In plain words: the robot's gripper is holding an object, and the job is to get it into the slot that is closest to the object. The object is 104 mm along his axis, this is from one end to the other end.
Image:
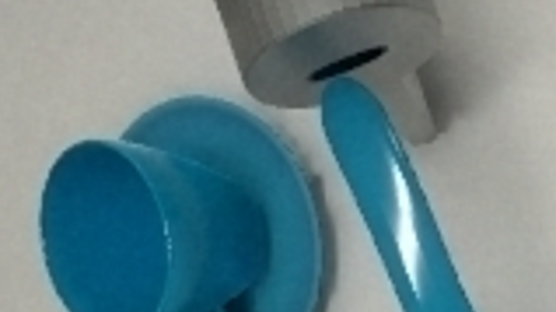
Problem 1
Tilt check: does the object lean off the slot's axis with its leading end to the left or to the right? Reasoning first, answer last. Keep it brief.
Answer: Leading end at (335, 79)
30 mm back along its center line: (405, 236)
If it were straight, that would be at (390, 241)
The difference has a component of 15.1 px to the right
At about 5.56 px/mm, that's 15.1 / 5.56 = 2.7 mm
Its rear end leans asin(2.7 / 30) = 5° that way, so its leading end points to the left
Answer: left
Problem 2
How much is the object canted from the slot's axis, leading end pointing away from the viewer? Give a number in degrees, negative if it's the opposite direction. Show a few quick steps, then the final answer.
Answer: If it were straight, the object would be seen about 69° from end-on
It's seen about 73° from end-on
Its rear end leans 73 - 69 = 4° away from the viewer, so its leading end points toward the viewer
Answer: -4
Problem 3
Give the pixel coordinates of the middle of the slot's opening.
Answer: (347, 64)
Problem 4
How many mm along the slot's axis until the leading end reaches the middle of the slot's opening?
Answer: 2.0 mm
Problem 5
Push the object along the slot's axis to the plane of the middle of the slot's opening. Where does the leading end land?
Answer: (331, 69)
